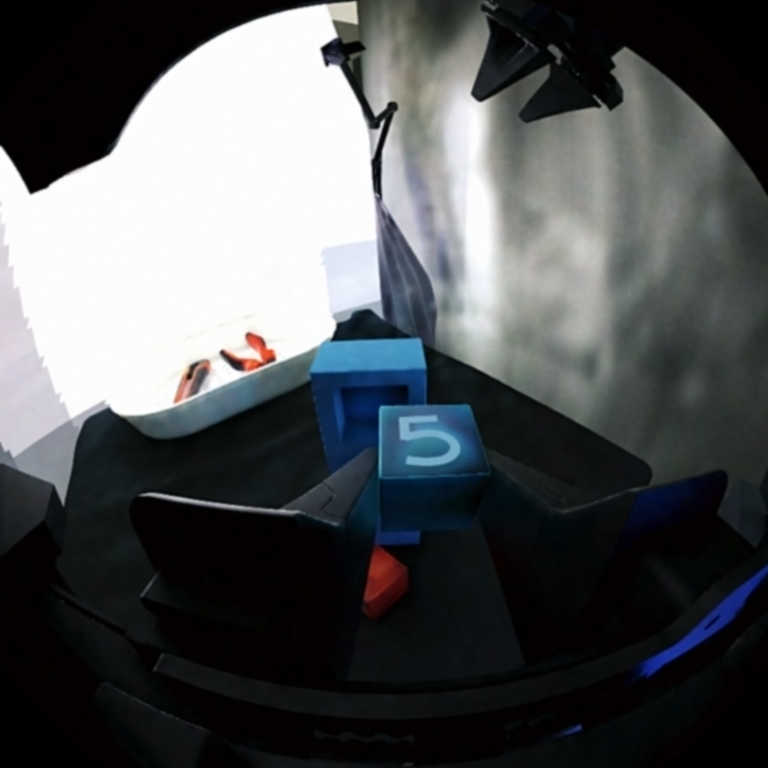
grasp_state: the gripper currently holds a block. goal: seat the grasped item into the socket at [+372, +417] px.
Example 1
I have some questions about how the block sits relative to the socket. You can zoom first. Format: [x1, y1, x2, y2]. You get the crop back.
[270, 260, 590, 580]
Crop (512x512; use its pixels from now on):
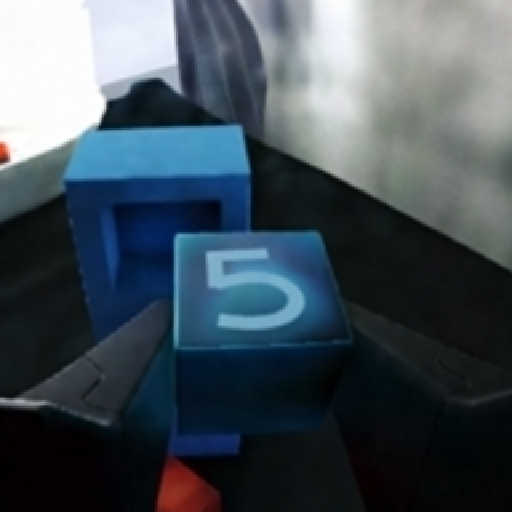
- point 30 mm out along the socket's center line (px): [157, 329]
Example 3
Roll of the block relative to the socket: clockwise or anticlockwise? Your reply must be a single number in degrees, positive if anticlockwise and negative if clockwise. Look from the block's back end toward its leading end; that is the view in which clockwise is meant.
-2.4
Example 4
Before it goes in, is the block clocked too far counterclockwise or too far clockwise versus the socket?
clockwise
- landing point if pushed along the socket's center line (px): [235, 217]
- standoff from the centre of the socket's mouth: 26.7 mm
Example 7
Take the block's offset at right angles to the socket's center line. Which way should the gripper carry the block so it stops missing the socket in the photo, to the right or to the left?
It should carry it to the left.
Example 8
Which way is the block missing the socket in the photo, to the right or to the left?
It's missing it to the right.
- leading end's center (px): [243, 283]
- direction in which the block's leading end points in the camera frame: [-0.01, -0.58, 0.82]
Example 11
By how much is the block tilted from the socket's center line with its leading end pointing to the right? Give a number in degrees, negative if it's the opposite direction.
-1.4
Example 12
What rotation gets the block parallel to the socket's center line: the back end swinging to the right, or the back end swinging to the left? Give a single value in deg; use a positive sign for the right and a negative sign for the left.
-1.4
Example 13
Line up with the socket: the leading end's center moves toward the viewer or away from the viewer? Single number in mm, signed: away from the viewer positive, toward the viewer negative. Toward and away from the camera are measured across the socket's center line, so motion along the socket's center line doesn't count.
11.0
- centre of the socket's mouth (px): [163, 251]
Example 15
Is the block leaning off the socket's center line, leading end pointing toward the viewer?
yes
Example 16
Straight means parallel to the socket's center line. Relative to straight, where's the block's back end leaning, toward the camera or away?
It's leaning away from the camera.
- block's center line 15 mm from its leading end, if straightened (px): [249, 331]
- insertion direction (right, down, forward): [0.02, -0.52, 0.85]
